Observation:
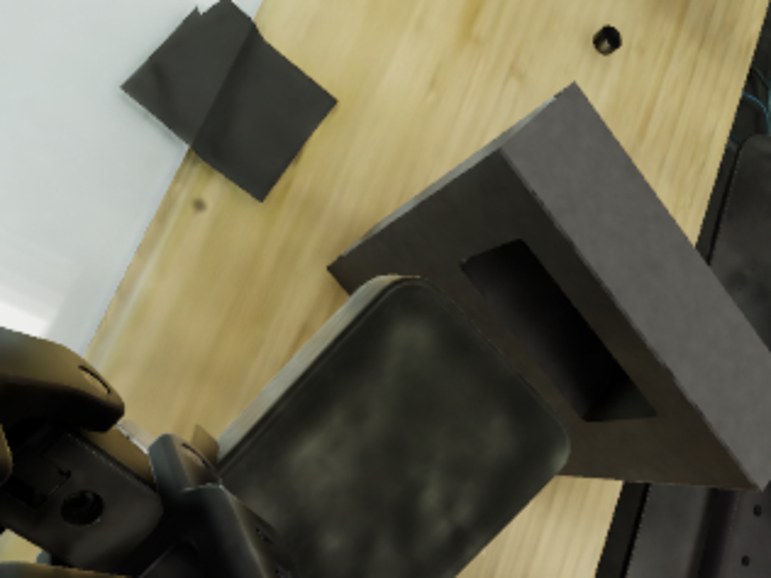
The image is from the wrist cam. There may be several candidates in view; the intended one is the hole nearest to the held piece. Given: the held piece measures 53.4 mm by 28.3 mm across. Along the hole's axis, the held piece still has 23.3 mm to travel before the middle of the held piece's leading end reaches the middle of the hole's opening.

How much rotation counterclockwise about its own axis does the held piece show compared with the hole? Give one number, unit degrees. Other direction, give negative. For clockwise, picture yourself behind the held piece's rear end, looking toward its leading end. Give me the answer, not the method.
1

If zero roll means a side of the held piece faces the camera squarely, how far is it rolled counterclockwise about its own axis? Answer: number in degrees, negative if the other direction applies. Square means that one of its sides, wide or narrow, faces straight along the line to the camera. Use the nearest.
-15

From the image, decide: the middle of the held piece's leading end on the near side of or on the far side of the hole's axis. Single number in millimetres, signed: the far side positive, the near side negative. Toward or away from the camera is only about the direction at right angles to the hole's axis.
-18.5

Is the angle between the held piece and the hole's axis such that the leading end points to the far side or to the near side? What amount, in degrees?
Near side, 15°

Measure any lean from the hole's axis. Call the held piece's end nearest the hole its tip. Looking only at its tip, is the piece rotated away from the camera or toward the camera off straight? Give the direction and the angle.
Toward the camera, 15°

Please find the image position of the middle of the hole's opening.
[554, 338]

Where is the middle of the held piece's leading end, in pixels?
[485, 346]

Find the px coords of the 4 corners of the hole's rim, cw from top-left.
[456, 263], [519, 234], [662, 419], [583, 422]

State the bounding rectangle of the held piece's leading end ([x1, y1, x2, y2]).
[399, 266, 581, 429]

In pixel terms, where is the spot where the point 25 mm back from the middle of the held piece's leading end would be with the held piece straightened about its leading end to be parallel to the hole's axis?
[407, 427]

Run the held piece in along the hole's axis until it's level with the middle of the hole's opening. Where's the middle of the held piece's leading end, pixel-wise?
[551, 279]
